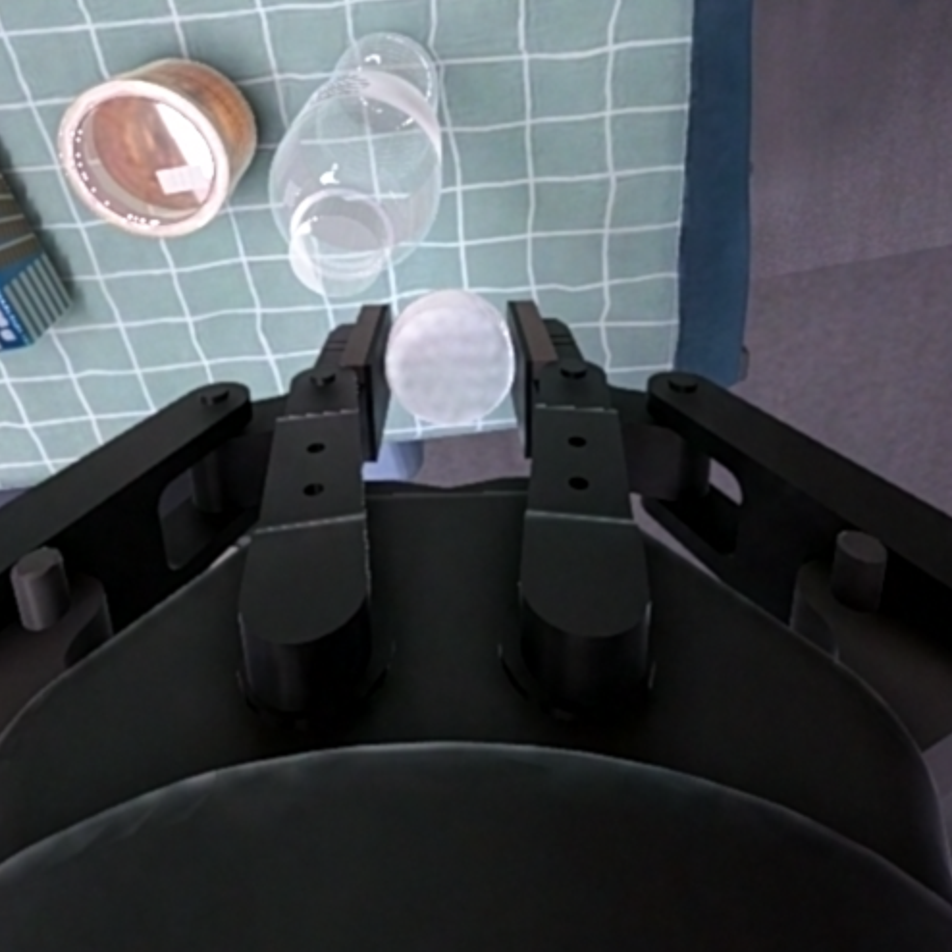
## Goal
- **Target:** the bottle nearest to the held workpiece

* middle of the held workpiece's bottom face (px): [449, 345]
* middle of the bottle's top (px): [335, 257]
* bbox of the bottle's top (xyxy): [288, 215, 382, 297]
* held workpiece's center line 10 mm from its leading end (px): [449, 362]
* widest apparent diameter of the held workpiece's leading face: 121 px
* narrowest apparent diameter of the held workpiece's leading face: 112 px
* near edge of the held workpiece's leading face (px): [458, 288]
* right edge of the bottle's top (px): [382, 263]
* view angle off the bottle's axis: 30 deg
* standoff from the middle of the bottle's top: 25.8 mm
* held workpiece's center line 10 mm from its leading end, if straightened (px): [450, 370]
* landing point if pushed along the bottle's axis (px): [447, 291]
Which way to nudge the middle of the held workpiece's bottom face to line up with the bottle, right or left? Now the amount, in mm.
left, 32.5 mm
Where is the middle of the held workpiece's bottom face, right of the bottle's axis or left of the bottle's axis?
right
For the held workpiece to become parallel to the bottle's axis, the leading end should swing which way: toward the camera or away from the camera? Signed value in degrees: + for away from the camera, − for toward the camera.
-13
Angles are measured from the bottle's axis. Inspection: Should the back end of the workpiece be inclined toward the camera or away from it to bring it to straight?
The back end should be inclined 13° away from the camera.
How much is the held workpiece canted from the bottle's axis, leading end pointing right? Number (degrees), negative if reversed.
2
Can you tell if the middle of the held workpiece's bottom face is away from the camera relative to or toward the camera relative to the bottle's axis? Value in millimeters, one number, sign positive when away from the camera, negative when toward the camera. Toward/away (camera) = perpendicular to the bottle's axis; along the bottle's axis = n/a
6.7
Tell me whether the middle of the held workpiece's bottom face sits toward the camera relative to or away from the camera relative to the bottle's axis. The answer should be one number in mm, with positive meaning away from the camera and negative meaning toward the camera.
6.7
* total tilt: 13 deg
